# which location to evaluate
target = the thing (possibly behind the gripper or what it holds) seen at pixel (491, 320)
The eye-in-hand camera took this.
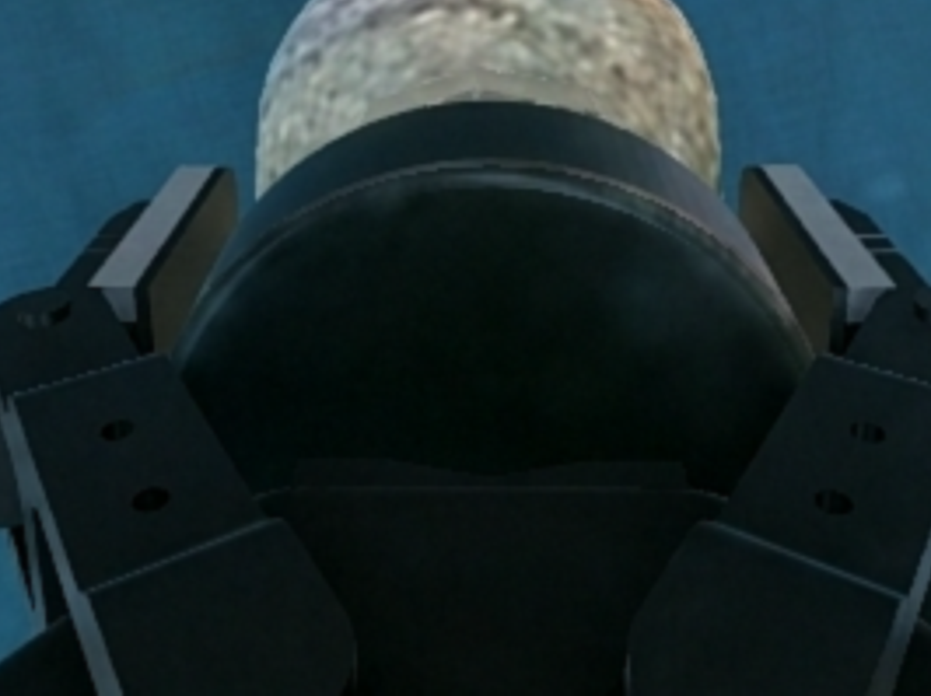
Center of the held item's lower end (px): [489, 373]
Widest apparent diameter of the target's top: 465 px
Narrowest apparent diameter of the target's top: 442 px
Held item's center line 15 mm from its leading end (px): [490, 457]
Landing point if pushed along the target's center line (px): [487, 323]
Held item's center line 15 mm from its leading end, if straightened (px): [490, 440]

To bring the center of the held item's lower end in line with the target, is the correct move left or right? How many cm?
0.0 cm

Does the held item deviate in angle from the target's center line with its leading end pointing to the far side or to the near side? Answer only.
Near side
